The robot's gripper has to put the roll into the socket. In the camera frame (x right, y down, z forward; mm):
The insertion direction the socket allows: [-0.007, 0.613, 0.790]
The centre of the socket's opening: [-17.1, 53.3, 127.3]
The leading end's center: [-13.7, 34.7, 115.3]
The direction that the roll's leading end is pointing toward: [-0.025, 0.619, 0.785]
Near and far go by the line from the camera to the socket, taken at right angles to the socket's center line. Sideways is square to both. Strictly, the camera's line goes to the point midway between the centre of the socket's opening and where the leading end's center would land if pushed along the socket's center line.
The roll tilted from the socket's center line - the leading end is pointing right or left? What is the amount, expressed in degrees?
left, 1 degree
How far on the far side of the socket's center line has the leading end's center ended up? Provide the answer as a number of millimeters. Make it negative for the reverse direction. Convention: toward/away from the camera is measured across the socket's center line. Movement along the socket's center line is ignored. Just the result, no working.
6
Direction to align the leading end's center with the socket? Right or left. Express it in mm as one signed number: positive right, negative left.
-6
